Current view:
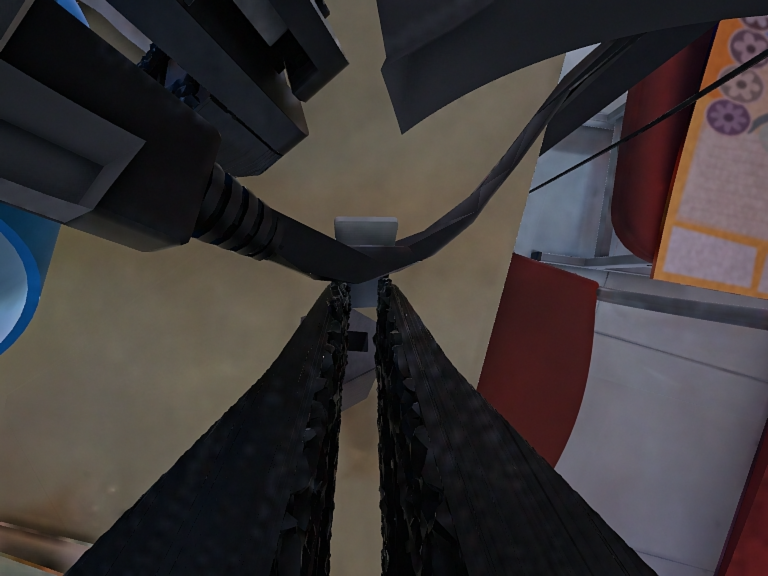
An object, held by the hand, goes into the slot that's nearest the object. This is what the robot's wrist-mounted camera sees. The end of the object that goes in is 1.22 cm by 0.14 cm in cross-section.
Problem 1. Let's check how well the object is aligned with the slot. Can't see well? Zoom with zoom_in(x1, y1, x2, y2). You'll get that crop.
zoom_in(230, 190, 470, 430)
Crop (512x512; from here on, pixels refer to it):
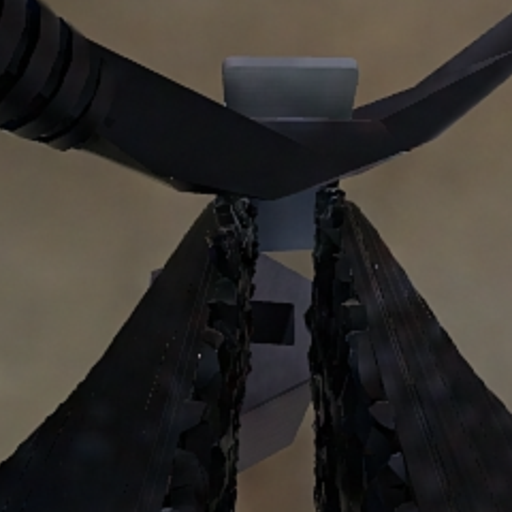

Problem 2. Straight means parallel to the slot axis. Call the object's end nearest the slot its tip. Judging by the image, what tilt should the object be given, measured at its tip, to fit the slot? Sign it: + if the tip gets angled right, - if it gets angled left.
-6°

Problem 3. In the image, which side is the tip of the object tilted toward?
Right

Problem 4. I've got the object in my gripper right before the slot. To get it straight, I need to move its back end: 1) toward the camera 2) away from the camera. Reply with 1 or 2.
2

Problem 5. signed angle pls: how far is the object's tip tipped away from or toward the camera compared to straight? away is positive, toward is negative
+6°

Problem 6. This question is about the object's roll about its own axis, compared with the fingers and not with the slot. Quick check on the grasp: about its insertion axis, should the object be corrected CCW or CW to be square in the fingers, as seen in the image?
CW

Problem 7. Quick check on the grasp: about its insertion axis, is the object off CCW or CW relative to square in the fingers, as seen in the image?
CCW

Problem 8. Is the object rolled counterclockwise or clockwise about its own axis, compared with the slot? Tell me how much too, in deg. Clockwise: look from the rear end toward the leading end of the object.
5° counterclockwise

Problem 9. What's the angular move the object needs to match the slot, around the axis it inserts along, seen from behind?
5 degrees clockwise

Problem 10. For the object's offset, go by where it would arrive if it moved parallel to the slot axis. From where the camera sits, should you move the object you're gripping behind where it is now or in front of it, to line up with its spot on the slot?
In front

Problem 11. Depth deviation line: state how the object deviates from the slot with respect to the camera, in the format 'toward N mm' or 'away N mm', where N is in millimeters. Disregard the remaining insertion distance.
away 1 mm

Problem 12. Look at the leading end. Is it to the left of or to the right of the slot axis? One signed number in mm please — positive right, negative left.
4

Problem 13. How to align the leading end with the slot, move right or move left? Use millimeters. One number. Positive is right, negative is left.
-4
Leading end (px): [281, 247]
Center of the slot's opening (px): [235, 319]
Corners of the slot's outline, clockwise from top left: [176, 294], [294, 303], [294, 345], [170, 337]
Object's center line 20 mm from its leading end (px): [287, 144]
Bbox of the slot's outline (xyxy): [170, 294, 294, 345]
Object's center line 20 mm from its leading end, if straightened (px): [309, 134]
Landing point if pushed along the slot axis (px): [262, 320]
